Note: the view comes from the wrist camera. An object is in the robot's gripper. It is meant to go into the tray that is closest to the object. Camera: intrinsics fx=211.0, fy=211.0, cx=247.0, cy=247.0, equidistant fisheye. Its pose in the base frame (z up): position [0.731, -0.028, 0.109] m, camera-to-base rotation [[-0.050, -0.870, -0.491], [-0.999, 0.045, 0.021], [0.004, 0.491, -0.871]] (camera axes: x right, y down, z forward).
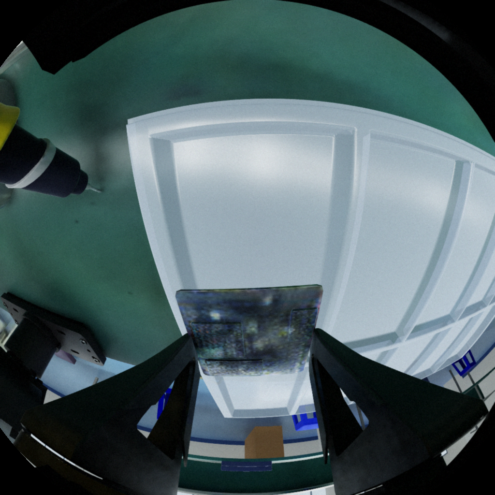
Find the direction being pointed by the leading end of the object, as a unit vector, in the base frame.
[-0.04, 0.00, -1.00]

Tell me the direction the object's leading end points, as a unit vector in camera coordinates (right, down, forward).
[0.00, -0.45, 0.89]

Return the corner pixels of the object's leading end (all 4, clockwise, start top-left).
(174, 288), (324, 283), (302, 371), (204, 374)

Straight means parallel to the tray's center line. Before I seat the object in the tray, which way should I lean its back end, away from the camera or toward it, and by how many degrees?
Away from the camera, by 3 degrees.

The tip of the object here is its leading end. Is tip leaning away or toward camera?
away

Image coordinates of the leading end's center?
(251, 342)

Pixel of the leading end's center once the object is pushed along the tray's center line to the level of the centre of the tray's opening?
(250, 299)

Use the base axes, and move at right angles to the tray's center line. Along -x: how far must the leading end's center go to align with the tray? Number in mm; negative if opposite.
-4

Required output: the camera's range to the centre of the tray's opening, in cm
11.9 cm

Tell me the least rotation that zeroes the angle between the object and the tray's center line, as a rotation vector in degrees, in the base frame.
[0, -3, 0]

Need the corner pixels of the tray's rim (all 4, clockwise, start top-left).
(150, 136), (355, 129), (311, 362), (209, 367)

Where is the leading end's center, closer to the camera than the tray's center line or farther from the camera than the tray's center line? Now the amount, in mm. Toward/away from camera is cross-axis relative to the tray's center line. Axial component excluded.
Farther, 4 mm

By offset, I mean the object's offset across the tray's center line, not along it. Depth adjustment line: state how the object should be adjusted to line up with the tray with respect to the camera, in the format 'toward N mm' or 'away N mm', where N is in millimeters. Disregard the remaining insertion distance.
toward 4 mm
